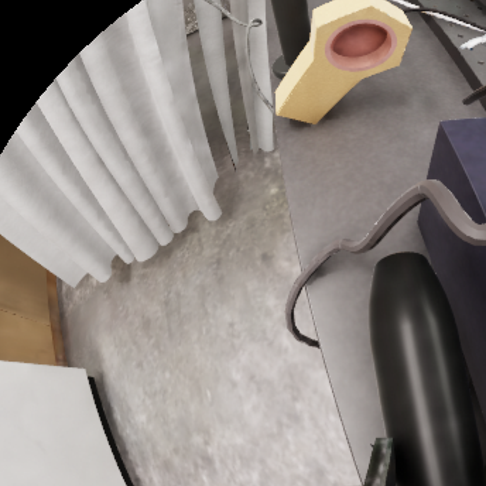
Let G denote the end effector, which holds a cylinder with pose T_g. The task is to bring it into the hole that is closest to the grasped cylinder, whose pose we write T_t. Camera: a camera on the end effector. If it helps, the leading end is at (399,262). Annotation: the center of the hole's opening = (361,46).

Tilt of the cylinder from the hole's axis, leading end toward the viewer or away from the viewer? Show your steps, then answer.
If it were straight, the cylinder would be seen about 69° from end-on
It's seen about 63° from end-on
Its tail end leans 69 - 63 = 6° toward the viewer, so its leading end points away from the viewer
Answer: Away

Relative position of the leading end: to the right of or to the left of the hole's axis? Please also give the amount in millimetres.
10.6 mm left

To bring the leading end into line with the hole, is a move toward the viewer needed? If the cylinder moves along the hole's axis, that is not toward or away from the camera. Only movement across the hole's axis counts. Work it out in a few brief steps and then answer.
Leading end at (399,262), hole at (361,46)
Gap along the axis ≈ 152.4 mm
Pushed straight in, it lands at (350,70)
Its miss has a component of 20.7 px away from the viewer
Scale that way ≈ 1.11 px/mm
Offset = 20.7 / 1.11 = 18.6 mm
Answer: Yes

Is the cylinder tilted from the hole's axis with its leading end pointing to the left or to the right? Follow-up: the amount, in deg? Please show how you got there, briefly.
Leading end at (399,262)
50 mm back along its center line: (418,365)
If it were straight, that would be at (425,365)
The difference has a component of 6.3 px to the left
At about 2.27 px/mm, that's 6.3 / 2.27 = 2.8 mm
Its tail end leans asin(2.8 / 50) = 3° that way, so its leading end points to the right
Answer: 3 deg right

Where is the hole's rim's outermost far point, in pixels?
(366,66)

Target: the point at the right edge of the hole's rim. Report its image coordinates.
(391,39)

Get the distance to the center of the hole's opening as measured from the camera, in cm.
25.0 cm

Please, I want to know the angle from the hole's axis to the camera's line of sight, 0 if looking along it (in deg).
33
